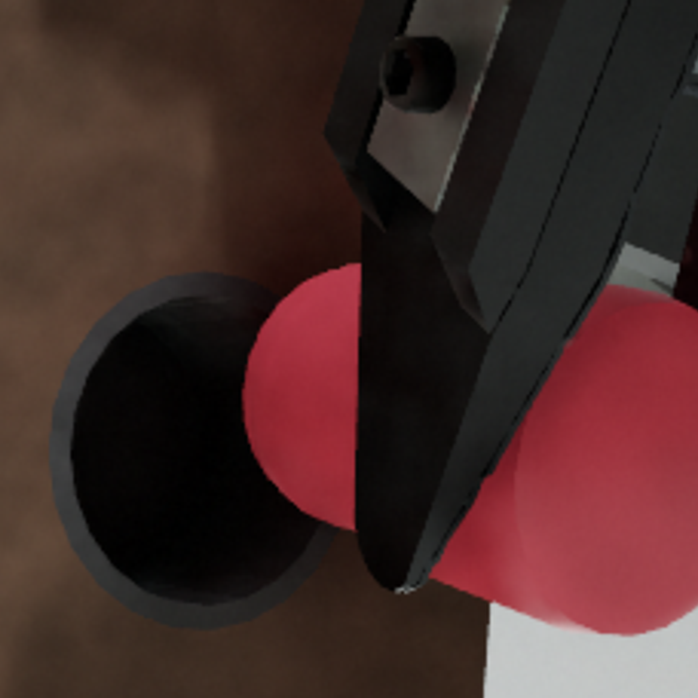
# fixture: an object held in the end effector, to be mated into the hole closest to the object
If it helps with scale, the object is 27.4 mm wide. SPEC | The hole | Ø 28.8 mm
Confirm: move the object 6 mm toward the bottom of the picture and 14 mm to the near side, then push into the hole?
Not yet. Tilt the object's back end 9 degrees toward the top of the picture, pivoting on its leading end. Then make that move, and guide it straight in.
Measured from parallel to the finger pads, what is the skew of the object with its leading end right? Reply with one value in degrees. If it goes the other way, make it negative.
-1
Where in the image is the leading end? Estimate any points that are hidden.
(347, 389)
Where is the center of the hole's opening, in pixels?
(209, 449)
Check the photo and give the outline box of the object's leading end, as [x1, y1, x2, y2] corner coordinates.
[242, 266, 446, 510]
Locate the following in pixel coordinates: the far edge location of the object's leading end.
(445, 391)
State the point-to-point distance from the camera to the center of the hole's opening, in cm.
17.4 cm
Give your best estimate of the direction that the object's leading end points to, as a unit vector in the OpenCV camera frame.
[-0.49, -0.08, 0.87]
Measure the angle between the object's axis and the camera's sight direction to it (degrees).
36
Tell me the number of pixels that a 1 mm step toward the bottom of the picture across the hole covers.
10.8
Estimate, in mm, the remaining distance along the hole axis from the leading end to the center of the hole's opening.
3 mm
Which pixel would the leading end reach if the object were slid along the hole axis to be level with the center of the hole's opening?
(328, 389)
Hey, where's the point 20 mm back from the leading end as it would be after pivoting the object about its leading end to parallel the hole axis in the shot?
(481, 387)
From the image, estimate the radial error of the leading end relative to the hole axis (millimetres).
15
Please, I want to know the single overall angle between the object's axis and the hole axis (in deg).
9
